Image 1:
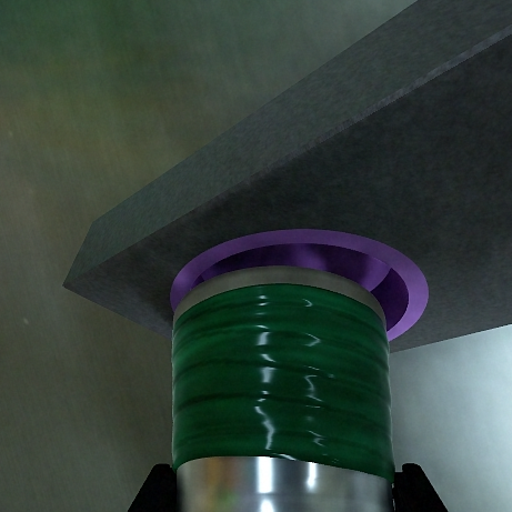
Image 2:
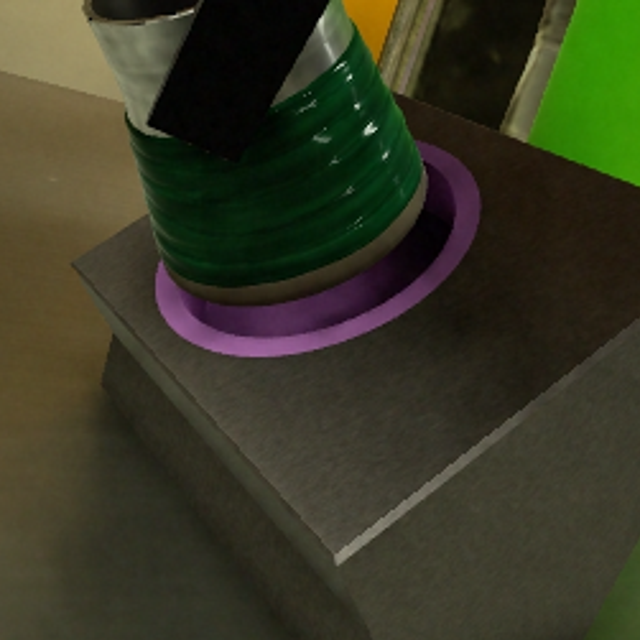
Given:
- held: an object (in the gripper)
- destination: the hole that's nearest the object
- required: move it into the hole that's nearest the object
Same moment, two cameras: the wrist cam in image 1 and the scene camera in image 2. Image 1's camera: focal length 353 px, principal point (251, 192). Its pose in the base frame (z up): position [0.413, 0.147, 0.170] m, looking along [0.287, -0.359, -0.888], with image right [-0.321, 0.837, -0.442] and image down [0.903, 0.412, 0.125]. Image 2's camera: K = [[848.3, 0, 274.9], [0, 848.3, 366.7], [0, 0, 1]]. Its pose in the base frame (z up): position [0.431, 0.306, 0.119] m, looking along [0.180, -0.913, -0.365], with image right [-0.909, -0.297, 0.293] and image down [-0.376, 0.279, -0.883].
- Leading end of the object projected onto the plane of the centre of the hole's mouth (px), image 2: (294, 223)
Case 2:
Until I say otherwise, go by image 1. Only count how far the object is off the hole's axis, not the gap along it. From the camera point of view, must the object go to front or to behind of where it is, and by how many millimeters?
To front, 3 mm
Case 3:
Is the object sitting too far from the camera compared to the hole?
Yes
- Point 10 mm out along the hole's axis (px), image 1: (297, 346)
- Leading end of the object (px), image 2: (291, 213)
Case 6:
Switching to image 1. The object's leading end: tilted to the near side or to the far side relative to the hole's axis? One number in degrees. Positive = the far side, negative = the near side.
1
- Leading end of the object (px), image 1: (277, 325)
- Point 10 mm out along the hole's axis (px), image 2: (295, 195)
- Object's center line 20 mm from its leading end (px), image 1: (279, 405)
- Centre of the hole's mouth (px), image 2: (310, 234)
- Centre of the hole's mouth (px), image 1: (295, 310)
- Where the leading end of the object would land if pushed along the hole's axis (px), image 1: (277, 316)
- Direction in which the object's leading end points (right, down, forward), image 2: [0.30, 0.68, 0.67]
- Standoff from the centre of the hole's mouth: 3 mm
